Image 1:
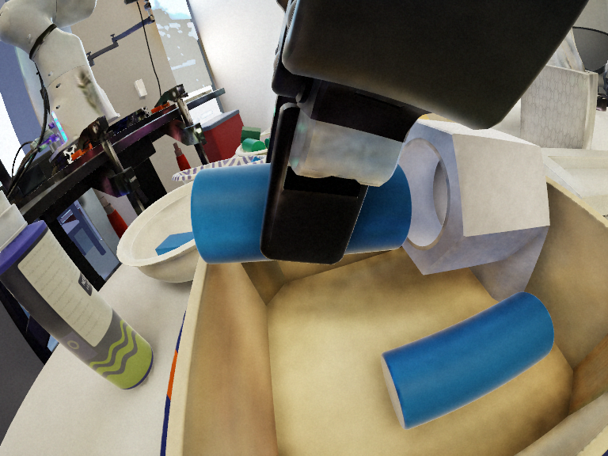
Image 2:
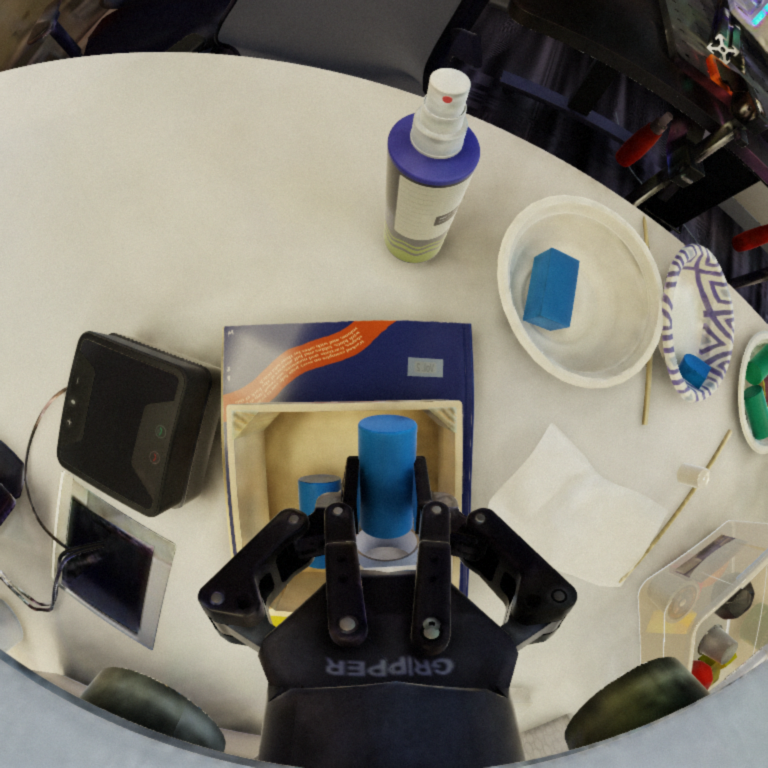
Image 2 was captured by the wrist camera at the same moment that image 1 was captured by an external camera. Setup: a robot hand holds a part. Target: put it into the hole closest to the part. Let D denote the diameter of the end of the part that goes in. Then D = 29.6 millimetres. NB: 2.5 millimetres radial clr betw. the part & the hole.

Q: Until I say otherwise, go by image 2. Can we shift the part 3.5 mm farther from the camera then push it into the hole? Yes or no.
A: No. That move goes the wrong way. Move the part 3.5 mm closer to the camera. Then push it straight in.
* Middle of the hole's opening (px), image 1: (417, 194)
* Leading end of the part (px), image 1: (392, 204)
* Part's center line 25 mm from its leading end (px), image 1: (317, 208)
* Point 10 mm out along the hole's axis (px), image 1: (390, 195)
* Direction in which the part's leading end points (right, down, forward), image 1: [0.99, -0.07, 0.08]
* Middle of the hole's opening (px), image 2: (385, 540)
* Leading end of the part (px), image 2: (386, 524)
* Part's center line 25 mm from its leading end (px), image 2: (386, 485)
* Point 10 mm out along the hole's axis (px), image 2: (385, 526)
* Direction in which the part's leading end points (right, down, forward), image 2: [-0.01, 0.97, 0.22]
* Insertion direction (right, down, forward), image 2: [0.00, 0.97, 0.23]
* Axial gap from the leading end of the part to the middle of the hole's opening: 8.7 mm
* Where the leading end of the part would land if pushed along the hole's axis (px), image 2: (386, 536)
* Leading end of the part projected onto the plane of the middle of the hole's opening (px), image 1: (414, 203)

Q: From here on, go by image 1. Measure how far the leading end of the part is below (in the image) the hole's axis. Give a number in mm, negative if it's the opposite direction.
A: 3.0

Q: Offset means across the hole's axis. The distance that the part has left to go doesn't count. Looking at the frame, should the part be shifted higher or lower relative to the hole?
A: Higher
